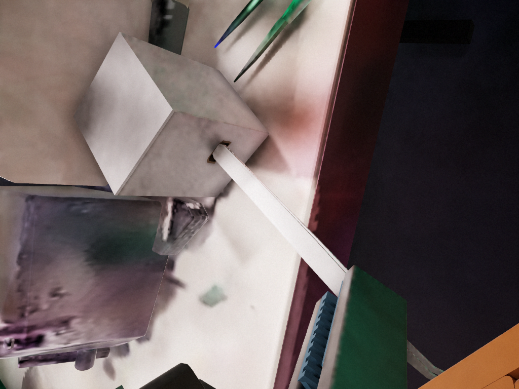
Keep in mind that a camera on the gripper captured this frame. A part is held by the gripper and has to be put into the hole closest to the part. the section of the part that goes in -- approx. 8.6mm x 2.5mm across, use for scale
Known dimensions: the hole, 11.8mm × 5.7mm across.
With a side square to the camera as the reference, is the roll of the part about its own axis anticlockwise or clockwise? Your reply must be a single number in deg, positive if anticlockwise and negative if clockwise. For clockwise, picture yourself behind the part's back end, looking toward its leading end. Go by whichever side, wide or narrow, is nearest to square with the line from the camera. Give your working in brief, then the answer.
Across its leading end, its midline runs from (212, 155) to (221, 142)
Square to the camera, that would run from (210, 154) to (222, 143)
So it's rolled about 24° anticlockwise
Answer: 24
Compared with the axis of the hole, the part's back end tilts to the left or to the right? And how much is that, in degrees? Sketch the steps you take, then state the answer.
Leading end at (216, 148)
50 mm back along its center line: (292, 228)
If it were straight, that would be at (278, 235)
The difference has a component of 16.2 px to the right
At about 2.47 px/mm, that's 16.2 / 2.47 = 6.6 mm
Its back end leans asin(6.6 / 50) = 8° that way, so its leading end points to the left
Answer: 8 degrees right
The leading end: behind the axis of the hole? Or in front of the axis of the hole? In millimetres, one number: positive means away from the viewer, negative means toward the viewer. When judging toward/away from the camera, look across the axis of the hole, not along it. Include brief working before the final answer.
Leading end at (216, 148), hole at (218, 152)
Gap along the axis ≈ 0.5 mm
Pushed straight in, it lands at (216, 148)
Its miss has a component of 4.5 px toward the viewer
Scale that way ≈ 1.2 px/mm
Offset = 4.5 / 1.2 = 3.8 mm
Answer: -3.8
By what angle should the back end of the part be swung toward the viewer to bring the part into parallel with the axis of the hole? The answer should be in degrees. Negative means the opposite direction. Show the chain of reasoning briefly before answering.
If it were straight, the part would be seen about 57° from end-on
It's seen about 63° from end-on
Its back end leans 63 - 57 = 6° away from the viewer, so its leading end points toward the viewer
Answer: 6
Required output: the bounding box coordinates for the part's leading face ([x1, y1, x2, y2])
[211, 142, 222, 155]
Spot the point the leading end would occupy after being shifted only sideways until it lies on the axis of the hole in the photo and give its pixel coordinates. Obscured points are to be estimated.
(218, 153)
